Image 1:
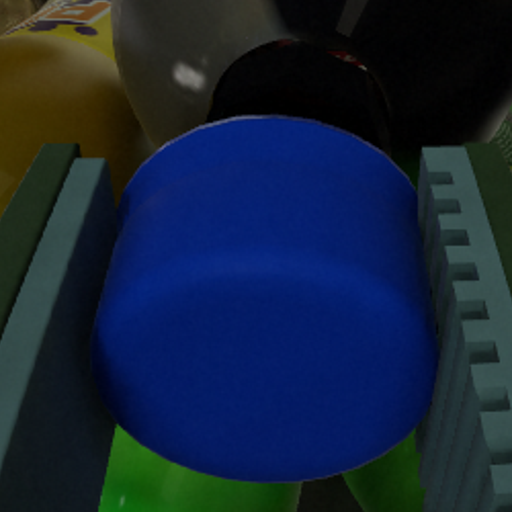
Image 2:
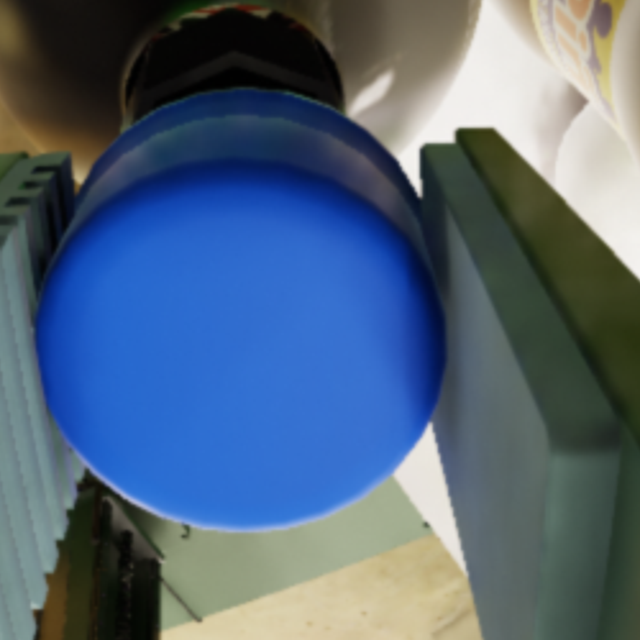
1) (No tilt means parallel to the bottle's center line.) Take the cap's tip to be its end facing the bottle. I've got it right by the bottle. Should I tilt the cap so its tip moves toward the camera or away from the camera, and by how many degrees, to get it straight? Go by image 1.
Tip away from the camera, 9°
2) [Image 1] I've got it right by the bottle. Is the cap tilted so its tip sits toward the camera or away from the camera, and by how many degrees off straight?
Tip toward the camera, 9°
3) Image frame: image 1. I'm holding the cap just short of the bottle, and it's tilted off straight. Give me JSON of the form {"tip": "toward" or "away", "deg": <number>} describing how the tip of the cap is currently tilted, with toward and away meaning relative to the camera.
{"tip": "toward", "deg": 9}
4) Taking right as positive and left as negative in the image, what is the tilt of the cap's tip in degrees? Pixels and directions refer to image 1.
-6°
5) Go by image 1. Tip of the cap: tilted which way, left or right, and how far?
6° to the left
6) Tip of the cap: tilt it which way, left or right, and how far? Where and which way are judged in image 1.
6° to the right
